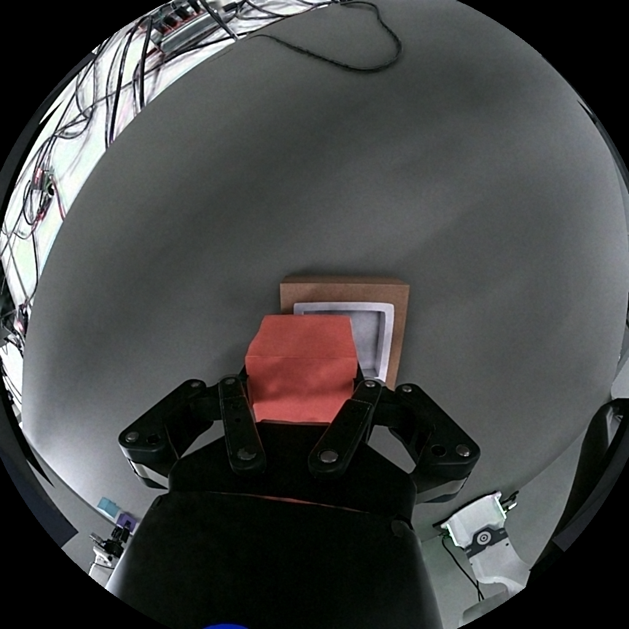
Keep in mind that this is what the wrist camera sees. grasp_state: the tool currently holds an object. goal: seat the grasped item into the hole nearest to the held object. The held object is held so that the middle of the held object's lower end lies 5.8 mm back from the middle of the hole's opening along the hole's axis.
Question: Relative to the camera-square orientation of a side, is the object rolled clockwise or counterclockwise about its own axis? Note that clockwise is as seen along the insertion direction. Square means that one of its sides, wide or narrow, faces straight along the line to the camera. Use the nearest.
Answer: Counterclockwise
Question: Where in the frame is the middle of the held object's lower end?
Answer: (308,350)
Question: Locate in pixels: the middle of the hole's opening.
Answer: (343,346)
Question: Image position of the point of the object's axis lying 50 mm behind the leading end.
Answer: (305,391)
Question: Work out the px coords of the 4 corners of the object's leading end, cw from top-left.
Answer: (263,313), (352,314), (347,381), (270,380)
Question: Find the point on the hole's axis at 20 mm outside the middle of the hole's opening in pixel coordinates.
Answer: (346,358)
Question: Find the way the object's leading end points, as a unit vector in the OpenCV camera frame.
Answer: [0.01, -0.36, 0.93]
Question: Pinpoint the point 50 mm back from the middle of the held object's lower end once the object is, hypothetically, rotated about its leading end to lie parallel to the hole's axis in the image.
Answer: (306,388)
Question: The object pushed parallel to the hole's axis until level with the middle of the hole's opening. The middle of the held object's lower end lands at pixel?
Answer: (308,347)
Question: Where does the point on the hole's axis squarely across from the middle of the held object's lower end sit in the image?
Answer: (344,350)
